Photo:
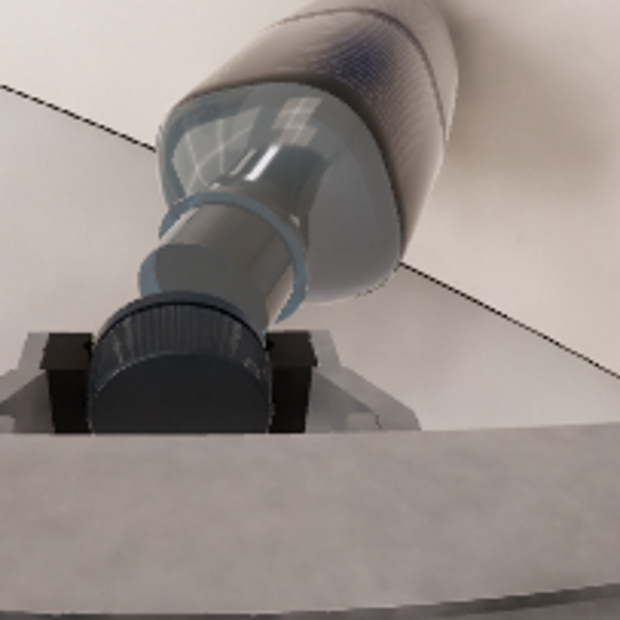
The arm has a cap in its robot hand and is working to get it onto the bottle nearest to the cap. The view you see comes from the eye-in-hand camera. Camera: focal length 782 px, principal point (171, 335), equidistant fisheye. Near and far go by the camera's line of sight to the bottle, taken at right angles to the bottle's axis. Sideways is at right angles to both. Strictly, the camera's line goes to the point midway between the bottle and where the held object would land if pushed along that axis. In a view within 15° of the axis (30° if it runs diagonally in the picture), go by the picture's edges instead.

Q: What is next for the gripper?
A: Tilt the cap's tail end 22° to the left and 16° further from the camera, pivoting on its leading end. Shift the cap 3.5 mm to the left and 6.6 mm nearer to the camera. Then push it straight on.

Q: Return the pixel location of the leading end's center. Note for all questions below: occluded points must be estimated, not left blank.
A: (179, 362)

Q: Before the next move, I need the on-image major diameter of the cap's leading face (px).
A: 175 px

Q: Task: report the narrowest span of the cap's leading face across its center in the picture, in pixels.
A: 132 px

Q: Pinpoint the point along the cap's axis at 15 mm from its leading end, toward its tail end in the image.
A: (179, 409)

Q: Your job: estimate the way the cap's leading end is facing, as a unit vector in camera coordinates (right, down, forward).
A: [0.00, -0.63, 0.77]

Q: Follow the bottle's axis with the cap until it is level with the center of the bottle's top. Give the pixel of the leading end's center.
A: (202, 328)
